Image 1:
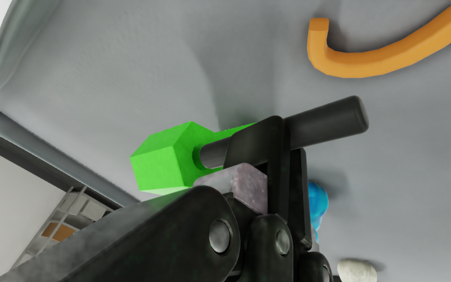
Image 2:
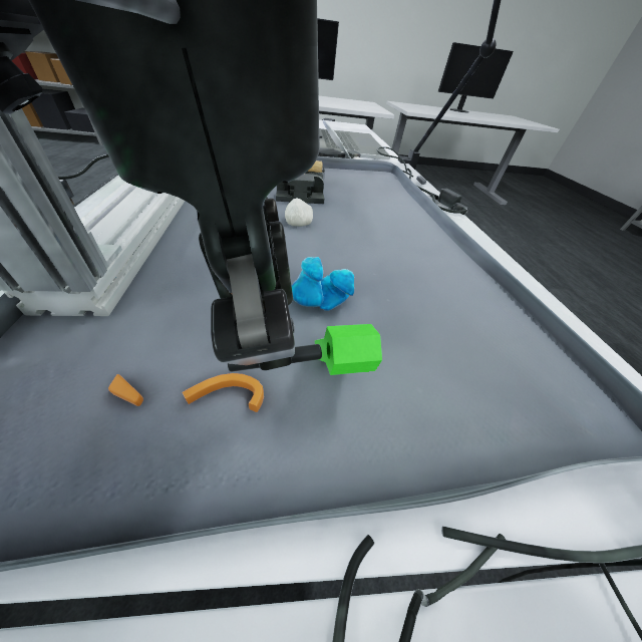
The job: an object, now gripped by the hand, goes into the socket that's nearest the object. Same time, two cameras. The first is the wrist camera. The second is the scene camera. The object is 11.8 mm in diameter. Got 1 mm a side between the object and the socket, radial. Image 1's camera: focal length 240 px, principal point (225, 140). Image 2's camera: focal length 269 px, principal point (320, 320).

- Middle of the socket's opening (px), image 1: (202, 157)
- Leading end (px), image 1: (206, 157)
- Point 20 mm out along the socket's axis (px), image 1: (233, 150)
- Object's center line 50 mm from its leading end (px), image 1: (307, 128)
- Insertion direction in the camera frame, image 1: [-0.77, 0.18, 0.61]
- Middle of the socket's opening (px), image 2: (328, 350)
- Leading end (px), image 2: (320, 351)
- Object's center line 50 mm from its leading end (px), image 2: (253, 360)
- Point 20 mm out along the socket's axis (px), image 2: (303, 352)
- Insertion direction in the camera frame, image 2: [0.98, -0.05, 0.19]
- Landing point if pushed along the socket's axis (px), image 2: (329, 350)
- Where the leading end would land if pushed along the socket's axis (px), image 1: (196, 159)

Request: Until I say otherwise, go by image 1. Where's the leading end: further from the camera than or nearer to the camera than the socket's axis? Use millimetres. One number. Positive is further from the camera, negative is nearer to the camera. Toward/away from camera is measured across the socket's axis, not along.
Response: -4.1

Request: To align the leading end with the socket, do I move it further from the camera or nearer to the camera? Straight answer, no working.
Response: Further

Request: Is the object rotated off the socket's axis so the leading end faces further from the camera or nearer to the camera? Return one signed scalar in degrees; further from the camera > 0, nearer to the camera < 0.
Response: 1

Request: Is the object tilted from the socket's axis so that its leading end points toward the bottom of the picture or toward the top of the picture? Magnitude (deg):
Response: Down, 3°

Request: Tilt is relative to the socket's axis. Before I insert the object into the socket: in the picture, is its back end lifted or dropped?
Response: Lifted

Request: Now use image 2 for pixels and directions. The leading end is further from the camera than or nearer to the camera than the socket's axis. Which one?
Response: Nearer
